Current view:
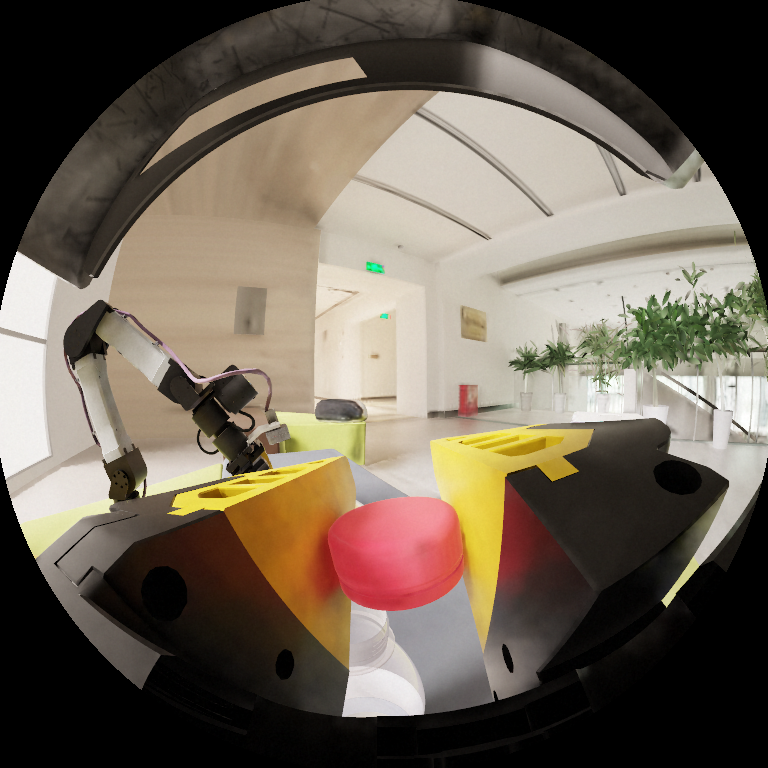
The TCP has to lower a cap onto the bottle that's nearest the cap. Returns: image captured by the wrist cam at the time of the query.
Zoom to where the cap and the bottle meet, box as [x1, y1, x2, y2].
[190, 400, 550, 760]
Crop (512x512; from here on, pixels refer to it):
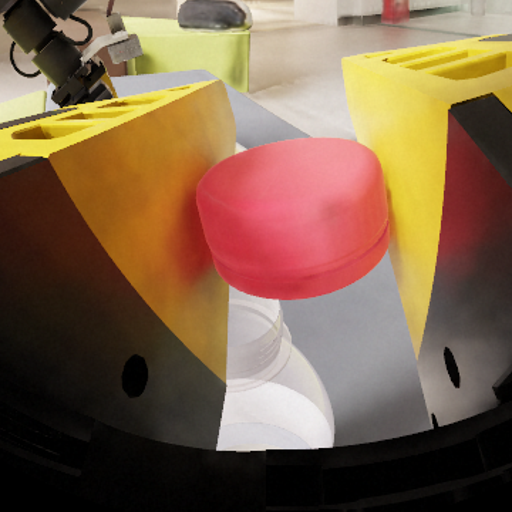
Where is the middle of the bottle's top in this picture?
x=222, y=312
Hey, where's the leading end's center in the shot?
x=301, y=245
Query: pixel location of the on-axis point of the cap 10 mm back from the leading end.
x=292, y=199
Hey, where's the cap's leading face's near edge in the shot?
x=313, y=299
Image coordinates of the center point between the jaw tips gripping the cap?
x=286, y=93
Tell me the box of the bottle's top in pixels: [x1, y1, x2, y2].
[162, 275, 282, 357]
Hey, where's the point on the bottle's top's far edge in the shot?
x=224, y=274
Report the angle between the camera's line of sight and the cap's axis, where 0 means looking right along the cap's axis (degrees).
56 deg
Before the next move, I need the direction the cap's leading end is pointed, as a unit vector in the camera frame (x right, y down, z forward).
[0.17, 0.98, -0.10]
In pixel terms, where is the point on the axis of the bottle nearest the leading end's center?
x=211, y=218
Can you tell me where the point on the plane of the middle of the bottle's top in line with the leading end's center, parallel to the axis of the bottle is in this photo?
x=297, y=339
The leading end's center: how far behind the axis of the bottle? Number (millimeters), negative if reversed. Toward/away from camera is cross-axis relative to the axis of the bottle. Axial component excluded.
-9.3
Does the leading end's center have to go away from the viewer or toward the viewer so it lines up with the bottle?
away
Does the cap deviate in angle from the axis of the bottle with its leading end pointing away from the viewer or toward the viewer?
toward
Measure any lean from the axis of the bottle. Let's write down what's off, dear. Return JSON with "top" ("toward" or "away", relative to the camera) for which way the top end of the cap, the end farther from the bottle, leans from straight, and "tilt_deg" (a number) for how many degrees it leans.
{"top": "away", "tilt_deg": 8}
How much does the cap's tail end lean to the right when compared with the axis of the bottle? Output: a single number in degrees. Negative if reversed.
-9
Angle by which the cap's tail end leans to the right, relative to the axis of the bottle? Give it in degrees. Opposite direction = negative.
-9
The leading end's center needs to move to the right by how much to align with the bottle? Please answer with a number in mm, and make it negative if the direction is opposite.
-16.5
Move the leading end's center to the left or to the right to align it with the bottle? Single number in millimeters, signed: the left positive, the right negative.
16.5
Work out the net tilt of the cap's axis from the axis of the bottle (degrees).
12 deg
